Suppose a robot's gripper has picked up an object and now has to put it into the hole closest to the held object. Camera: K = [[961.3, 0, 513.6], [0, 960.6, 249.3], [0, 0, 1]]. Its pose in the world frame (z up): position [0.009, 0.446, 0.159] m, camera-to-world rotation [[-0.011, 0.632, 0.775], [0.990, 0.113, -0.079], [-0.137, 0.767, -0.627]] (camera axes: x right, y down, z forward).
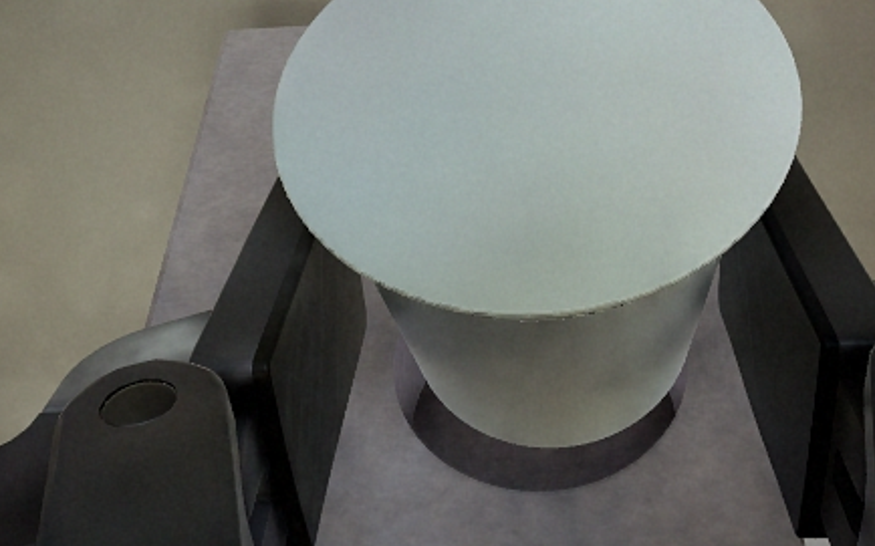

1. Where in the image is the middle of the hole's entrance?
x=539, y=355
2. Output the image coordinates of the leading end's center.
x=550, y=317
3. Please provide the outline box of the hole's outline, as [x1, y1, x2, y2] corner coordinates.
[393, 243, 687, 490]
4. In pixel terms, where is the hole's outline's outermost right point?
x=686, y=348
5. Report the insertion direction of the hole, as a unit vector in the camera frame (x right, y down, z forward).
[0.05, 0.64, 0.77]
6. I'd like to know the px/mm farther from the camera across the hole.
5.9
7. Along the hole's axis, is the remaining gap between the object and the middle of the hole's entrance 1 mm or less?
No
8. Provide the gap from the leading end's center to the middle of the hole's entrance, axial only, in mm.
9
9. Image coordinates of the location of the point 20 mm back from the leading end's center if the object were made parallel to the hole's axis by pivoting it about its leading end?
x=547, y=219
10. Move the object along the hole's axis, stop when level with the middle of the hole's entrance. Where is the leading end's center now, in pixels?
x=552, y=353
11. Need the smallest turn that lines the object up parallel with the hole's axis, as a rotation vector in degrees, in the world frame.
[0, -6, 0]
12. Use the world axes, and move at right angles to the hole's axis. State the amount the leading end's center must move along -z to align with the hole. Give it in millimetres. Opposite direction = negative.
0
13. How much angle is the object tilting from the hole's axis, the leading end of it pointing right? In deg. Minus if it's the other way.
+1.3
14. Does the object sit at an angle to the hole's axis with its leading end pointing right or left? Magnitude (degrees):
1.3° right
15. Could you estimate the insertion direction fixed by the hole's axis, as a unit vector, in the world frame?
[1.00, 0.06, 0.00]
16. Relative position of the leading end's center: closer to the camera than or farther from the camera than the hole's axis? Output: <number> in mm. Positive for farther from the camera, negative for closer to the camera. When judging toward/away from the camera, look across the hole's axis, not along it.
0
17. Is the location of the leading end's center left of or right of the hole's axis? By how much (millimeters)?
2 mm right
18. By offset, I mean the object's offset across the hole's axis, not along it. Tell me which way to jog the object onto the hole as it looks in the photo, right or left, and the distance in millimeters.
Left, 2 millimeters
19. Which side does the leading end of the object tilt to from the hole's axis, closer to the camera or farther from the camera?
Farther
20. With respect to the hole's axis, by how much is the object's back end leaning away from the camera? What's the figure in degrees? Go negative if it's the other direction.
-5.8
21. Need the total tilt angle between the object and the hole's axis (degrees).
5.9
